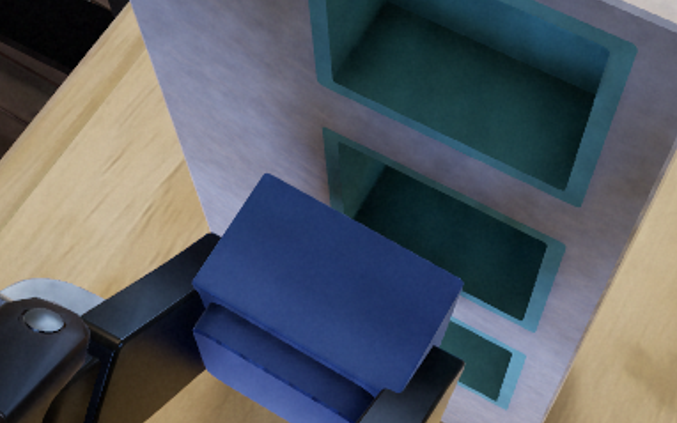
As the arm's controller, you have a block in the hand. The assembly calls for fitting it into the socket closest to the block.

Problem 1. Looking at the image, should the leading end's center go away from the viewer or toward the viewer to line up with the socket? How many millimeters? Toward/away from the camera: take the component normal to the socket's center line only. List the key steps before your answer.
Leading end at (359, 261), socket at (435, 236)
Gap along the axis ≈ 10.2 mm
Pushed straight in, it lands at (392, 206)
Its miss has a component of 4.0 px toward the viewer
Scale that way ≈ 2.37 px/mm
Offset = 4.0 / 2.37 = 1.7 mm
Answer: away, 1.7 mm
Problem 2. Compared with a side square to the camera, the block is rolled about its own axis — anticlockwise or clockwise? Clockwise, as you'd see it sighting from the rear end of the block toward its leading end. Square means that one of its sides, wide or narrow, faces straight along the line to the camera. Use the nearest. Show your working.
Across its leading end, its midline runs from (269, 210) to (453, 313)
Square to the camera, that would run from (269, 206) to (450, 317)
So it's rolled about 8° anticlockwise
Answer: anticlockwise
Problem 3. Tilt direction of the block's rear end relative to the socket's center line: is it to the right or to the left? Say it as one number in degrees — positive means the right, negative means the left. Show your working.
Leading end at (359, 261)
20 mm back along its center line: (289, 374)
If it were straight, that would be at (290, 375)
The difference has a component of 1.1 px to the left
At about 6.99 px/mm, that's 1.1 / 6.99 = 0.2 mm
Its rear end leans asin(0.2 / 20) = 1° that way, so its leading end points to the right
Answer: -1
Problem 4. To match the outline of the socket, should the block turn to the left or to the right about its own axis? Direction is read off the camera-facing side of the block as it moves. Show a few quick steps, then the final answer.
Across its leading end, its midline runs from (269, 210) to (453, 313)
Matched to the socket, that would run from (269, 213) to (453, 311)
So it's rolled about 4° to the right
Answer: left
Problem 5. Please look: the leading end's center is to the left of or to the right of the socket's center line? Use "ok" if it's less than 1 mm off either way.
left
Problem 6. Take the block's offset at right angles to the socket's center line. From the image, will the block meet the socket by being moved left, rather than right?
No
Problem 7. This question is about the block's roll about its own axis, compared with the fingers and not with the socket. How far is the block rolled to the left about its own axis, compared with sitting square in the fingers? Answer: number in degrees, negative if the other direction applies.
-4
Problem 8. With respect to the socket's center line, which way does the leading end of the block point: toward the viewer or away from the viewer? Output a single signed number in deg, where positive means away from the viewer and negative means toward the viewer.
-1
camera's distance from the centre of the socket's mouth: 18.0 cm
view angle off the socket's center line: 69 degrees
